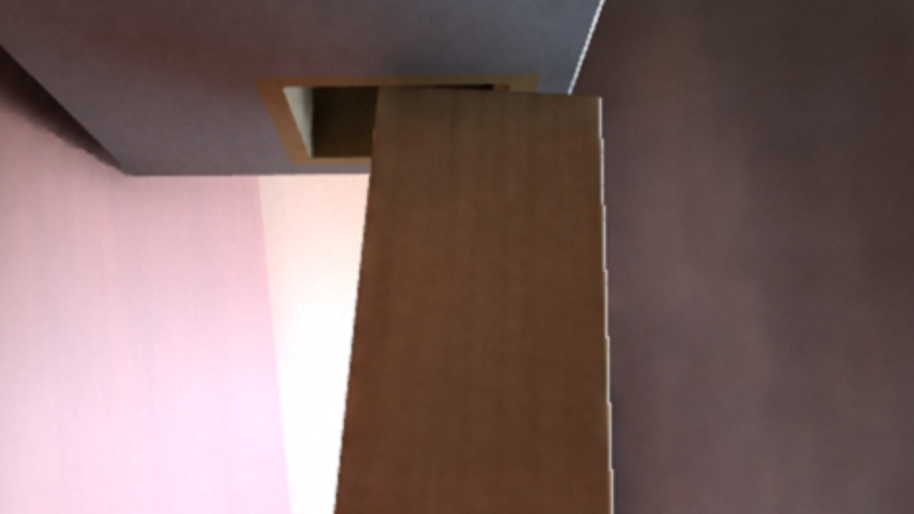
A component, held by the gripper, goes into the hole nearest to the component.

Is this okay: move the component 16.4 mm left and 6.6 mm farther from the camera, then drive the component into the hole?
No. Tilt the component's tail end 4 degrees right and 4 degrees farther from the camera, pivoting on its leading end. Then make that move, and guide it straight in.
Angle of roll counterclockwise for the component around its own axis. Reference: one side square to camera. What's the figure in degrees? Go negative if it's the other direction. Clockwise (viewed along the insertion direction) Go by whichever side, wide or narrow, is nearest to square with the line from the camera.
-3
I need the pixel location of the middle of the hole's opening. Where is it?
[399, 124]
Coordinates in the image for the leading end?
[483, 129]
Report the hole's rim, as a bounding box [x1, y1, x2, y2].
[282, 83, 510, 158]
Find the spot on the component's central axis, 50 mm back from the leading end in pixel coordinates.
[473, 391]
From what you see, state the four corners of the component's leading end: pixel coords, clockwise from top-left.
[378, 83], [601, 93], [571, 169], [387, 159]
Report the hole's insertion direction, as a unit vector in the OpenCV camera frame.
[0.00, -0.96, 0.29]
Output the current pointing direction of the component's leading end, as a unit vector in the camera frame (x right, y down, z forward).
[0.07, -0.93, 0.36]
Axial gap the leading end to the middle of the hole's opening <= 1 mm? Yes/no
no
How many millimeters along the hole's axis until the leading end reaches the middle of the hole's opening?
5.0 mm
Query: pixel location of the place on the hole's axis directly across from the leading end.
[399, 147]
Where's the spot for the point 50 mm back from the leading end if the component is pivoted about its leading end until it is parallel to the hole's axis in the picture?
[492, 395]
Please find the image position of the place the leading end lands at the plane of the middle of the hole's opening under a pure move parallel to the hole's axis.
[482, 106]
